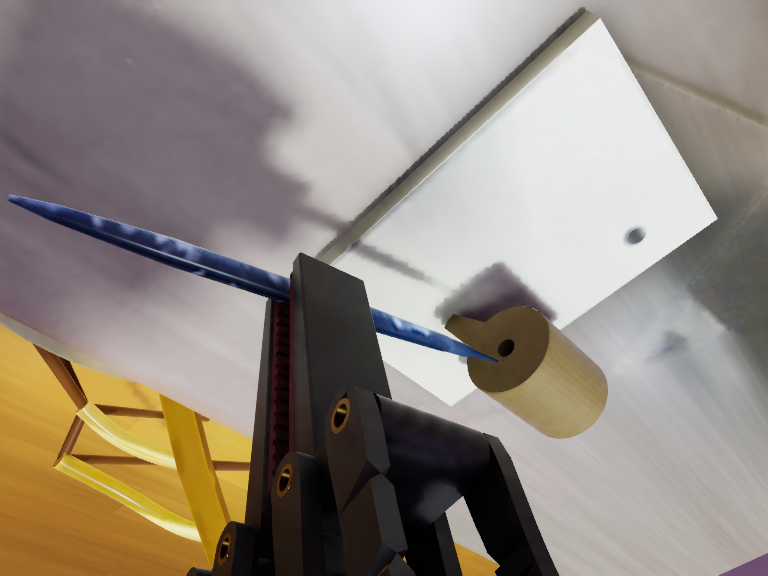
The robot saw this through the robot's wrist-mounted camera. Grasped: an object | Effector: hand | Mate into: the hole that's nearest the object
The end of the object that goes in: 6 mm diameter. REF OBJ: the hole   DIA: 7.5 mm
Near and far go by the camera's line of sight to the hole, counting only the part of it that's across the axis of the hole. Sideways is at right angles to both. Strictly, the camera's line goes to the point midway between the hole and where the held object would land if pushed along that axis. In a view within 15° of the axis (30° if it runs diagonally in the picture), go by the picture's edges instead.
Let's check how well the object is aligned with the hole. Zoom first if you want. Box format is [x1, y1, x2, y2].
[410, 290, 530, 410]
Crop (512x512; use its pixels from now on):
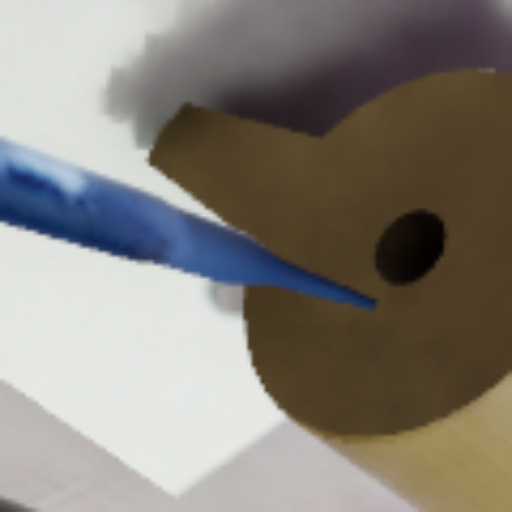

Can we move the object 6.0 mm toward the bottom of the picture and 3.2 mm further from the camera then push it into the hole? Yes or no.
No. That move goes the wrong way. Swing the object's tail end 14° toward the top of the picture, pivoting on its leading end. Shift the object 6.0 mm toward the top of the picture and 3.2 mm further from the camera. Then guide it straight in.

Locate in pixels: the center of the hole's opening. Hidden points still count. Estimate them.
(409, 247)

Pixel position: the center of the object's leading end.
(373, 304)

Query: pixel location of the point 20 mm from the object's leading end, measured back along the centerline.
(207, 249)

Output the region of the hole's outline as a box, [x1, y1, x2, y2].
[374, 210, 445, 285]

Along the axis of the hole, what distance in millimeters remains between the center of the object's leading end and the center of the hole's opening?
2.3 mm

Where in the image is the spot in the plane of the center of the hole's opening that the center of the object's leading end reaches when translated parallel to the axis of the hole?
(387, 315)
